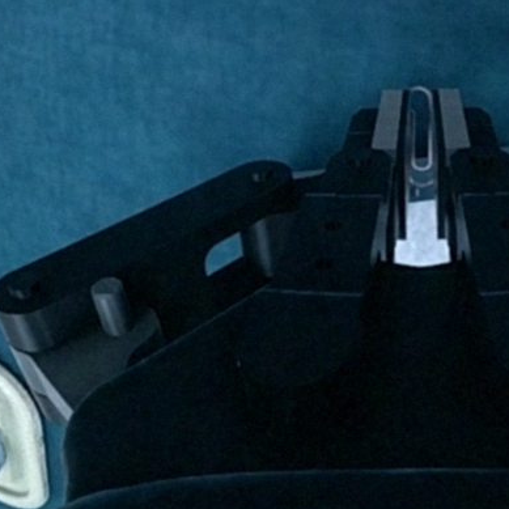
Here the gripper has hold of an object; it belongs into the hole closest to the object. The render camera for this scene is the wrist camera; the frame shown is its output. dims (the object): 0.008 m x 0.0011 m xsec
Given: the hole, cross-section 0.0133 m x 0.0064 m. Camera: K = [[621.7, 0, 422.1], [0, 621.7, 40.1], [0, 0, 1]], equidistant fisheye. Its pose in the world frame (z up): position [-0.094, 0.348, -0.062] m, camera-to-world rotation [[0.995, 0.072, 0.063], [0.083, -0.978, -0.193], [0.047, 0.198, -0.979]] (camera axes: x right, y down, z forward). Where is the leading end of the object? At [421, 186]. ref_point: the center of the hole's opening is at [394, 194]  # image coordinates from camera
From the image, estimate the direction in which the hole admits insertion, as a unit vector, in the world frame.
[0.19, -0.98, 0.00]

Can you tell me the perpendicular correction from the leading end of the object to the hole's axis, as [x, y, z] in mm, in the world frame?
[-7.5, -1.5, -2.0]

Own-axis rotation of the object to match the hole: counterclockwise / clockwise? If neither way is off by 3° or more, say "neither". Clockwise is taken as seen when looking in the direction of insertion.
counterclockwise

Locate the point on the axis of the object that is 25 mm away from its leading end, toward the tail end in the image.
[420, 98]

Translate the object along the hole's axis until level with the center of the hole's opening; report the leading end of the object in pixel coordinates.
[422, 194]

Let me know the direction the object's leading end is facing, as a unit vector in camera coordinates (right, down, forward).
[0.01, 0.98, 0.18]

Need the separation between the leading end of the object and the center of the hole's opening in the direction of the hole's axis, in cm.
0.23 cm

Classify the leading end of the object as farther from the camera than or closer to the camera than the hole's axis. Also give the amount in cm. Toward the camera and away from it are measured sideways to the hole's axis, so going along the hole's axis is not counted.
closer, 0.22 cm

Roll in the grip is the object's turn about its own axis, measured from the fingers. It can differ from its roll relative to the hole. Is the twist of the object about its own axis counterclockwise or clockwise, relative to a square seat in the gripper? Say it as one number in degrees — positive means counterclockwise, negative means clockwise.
-7

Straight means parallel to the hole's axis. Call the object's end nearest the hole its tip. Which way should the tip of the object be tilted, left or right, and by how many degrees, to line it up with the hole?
Right, 6 degrees
